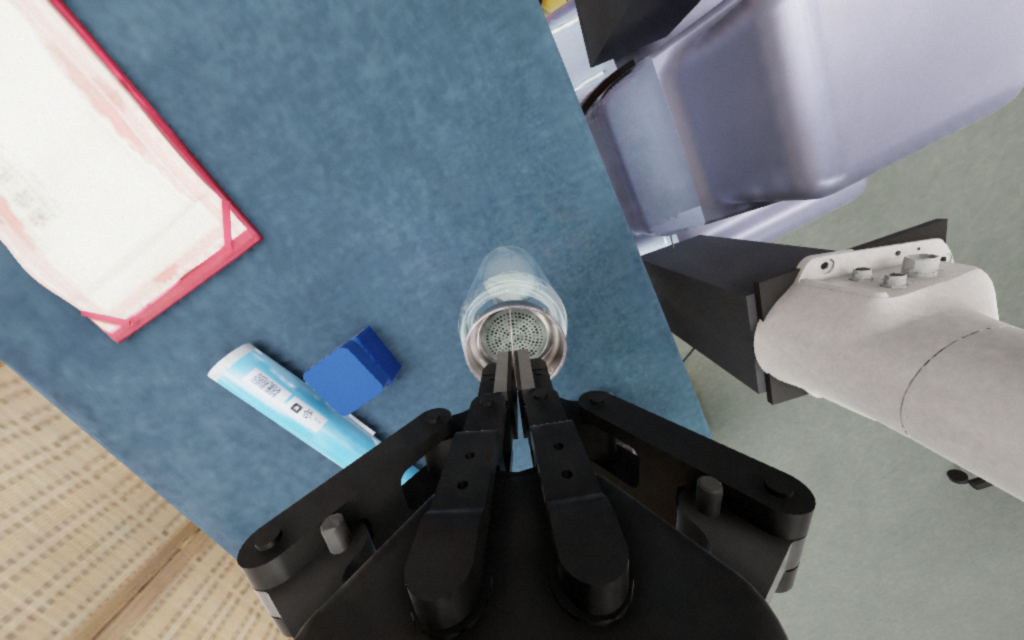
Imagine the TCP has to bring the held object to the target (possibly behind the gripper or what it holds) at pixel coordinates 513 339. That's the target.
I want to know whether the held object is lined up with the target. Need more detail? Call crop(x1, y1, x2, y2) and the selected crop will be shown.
crop(460, 220, 640, 400)
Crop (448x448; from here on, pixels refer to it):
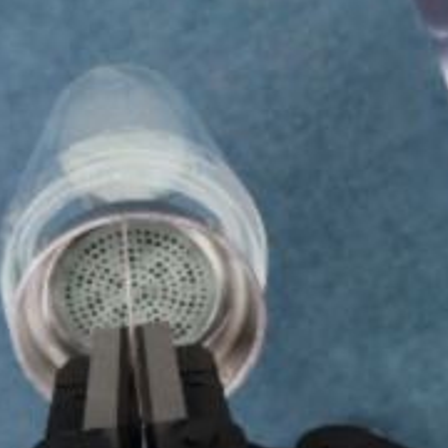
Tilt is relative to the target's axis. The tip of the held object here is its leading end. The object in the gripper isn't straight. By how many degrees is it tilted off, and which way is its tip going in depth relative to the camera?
8°, tip toward the camera
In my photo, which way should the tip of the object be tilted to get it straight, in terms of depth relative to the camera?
Away from the camera
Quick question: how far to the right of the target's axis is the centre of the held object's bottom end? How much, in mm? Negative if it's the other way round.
0.5
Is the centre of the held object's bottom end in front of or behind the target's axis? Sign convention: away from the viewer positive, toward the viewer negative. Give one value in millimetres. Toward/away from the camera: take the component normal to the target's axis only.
-3.0
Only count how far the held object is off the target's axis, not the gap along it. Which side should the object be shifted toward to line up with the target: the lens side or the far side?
the far side
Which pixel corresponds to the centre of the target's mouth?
[134, 297]
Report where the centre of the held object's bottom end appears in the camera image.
[135, 292]
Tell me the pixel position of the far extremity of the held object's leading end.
[144, 373]
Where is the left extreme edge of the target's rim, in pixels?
[17, 309]
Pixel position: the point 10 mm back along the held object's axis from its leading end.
[137, 316]
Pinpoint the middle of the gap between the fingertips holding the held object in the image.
[138, 386]
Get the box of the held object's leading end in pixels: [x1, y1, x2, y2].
[36, 202, 234, 373]
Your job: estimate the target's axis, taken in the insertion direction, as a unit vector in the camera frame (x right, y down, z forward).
[-0.03, -0.32, 0.95]
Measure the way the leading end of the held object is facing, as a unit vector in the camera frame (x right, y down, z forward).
[-0.03, -0.45, 0.89]
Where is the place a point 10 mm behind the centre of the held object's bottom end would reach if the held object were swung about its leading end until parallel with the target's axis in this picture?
[137, 310]
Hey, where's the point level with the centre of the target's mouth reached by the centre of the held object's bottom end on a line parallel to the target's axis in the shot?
[135, 285]
